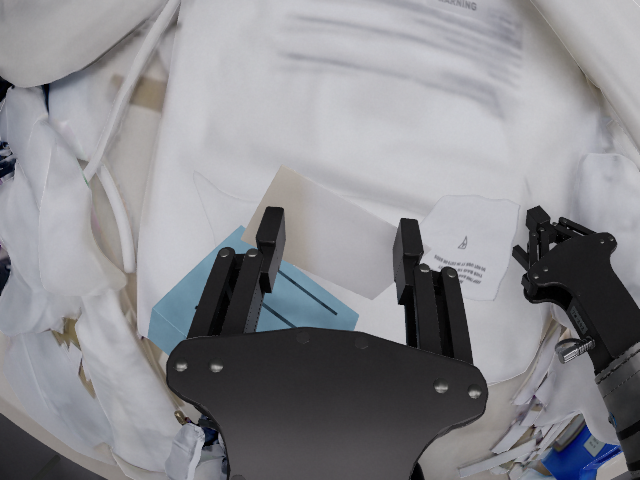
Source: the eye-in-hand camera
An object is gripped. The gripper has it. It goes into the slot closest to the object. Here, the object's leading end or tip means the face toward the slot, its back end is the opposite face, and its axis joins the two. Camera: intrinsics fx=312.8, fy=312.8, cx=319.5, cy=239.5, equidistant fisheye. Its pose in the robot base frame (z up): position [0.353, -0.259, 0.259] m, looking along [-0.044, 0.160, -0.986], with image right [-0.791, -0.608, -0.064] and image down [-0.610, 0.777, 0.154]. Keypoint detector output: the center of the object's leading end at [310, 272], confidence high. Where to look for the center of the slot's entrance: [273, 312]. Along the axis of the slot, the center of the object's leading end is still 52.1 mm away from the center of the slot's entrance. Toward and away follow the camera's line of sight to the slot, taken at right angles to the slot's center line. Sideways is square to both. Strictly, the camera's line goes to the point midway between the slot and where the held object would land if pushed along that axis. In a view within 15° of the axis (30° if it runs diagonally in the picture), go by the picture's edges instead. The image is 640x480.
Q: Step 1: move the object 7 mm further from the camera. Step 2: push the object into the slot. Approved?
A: Not yet. Turn the object 17° clockwise, as seen from its back end. Then make that move, and push it straight in.
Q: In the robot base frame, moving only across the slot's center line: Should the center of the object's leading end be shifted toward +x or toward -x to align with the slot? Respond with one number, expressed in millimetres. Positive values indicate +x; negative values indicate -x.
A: 0
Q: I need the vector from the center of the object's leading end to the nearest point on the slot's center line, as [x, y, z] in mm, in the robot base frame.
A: [-0.4, -3.2, -5.9]
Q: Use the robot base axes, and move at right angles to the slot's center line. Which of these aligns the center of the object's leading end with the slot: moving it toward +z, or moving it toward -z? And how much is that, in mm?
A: -z, 6 mm
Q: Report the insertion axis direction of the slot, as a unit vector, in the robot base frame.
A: [0.00, 0.88, -0.47]
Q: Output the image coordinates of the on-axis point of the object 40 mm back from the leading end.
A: [357, 217]
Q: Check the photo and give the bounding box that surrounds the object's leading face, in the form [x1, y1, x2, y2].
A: [240, 238, 371, 300]
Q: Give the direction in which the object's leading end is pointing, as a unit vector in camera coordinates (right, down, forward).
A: [-0.50, 0.61, 0.61]
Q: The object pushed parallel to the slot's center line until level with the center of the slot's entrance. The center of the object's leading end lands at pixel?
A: [268, 319]
